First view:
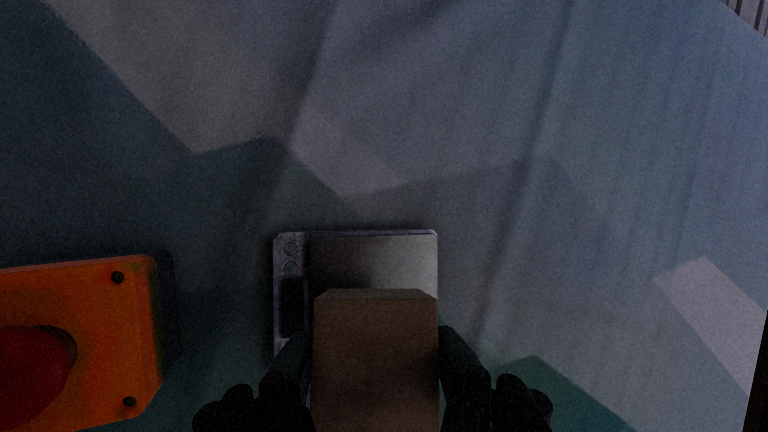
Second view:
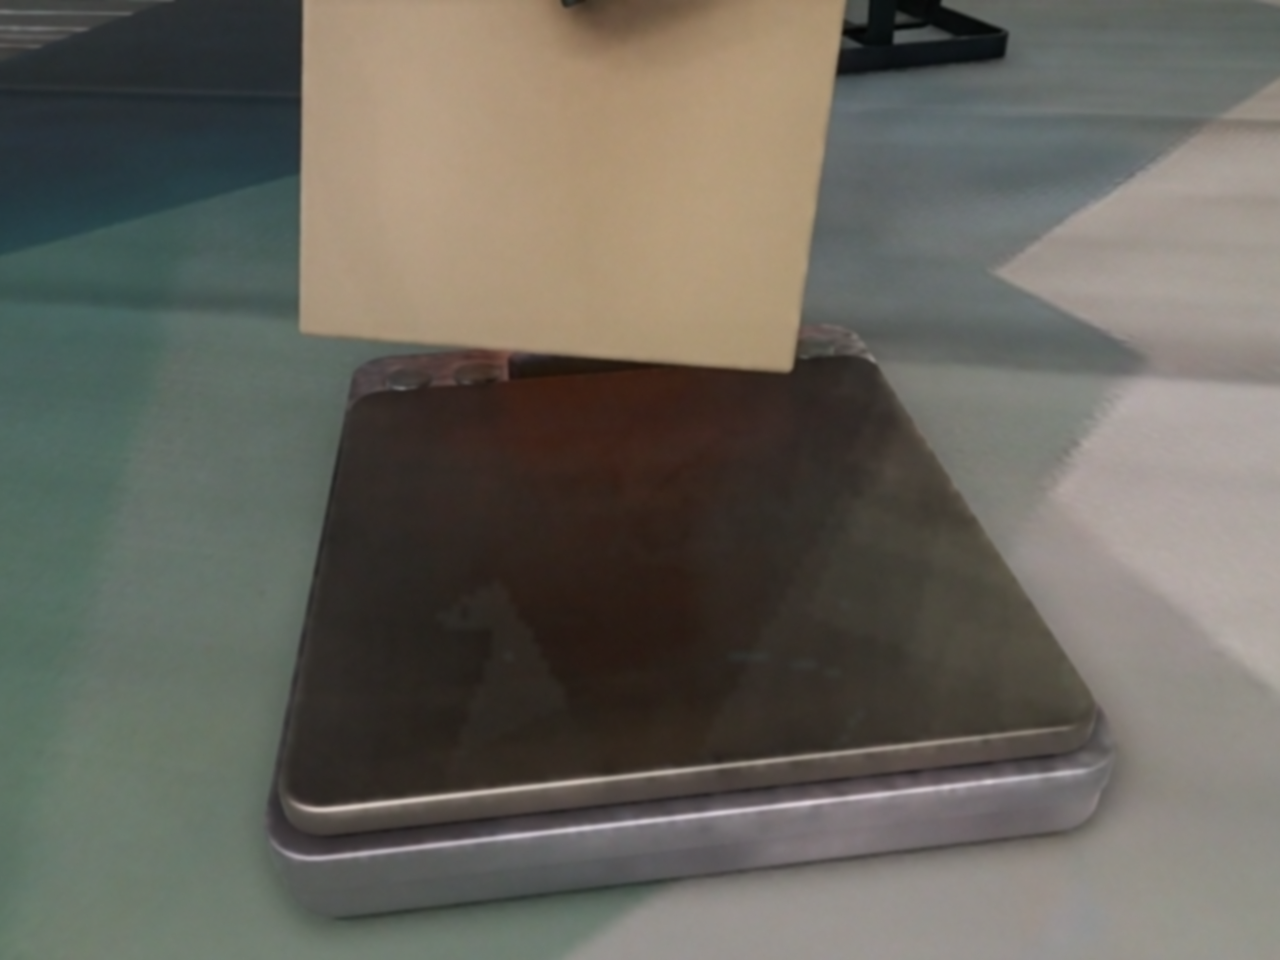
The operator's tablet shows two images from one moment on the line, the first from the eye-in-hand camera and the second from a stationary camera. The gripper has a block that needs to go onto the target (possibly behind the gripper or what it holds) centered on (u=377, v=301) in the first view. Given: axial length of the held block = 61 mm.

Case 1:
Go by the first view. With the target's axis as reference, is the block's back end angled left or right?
Left
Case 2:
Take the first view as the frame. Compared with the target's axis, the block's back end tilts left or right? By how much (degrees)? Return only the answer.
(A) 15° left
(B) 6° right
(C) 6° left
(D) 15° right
A
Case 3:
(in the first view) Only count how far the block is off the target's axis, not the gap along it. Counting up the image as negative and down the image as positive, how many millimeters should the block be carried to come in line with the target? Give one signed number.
-13.0 mm
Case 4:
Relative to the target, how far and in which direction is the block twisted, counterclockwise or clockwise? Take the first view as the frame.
It's twisted 2° clockwise.
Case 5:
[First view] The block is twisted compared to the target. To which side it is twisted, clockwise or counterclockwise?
Clockwise
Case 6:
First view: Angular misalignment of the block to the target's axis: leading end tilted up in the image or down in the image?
Down
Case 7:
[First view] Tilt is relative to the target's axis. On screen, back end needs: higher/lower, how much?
Lower, 9°
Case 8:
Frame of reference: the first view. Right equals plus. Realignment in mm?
11.2 mm
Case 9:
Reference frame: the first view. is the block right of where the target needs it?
no
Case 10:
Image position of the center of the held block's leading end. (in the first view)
(374,335)
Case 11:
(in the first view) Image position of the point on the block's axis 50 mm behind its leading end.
(375,358)
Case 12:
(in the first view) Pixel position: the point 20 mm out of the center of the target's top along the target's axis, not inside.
(385,309)
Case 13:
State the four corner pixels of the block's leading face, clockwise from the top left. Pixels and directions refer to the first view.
(329,288), (419,288), (420,384), (327,386)
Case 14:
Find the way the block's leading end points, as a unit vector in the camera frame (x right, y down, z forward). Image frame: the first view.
[-0.04, 0.14, 0.99]
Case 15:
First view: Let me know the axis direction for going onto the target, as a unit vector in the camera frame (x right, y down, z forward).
[-0.30, -0.01, 0.95]
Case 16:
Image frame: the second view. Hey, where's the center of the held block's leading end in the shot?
(548,314)
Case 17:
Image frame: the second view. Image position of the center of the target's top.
(650,520)
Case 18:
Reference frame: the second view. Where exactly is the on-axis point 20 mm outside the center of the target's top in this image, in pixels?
(647,408)
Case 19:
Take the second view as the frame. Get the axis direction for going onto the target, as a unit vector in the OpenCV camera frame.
[0.03, 0.83, 0.55]
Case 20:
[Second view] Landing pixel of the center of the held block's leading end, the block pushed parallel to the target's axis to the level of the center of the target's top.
(562,487)
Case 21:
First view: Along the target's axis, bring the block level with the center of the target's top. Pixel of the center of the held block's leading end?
(363,320)
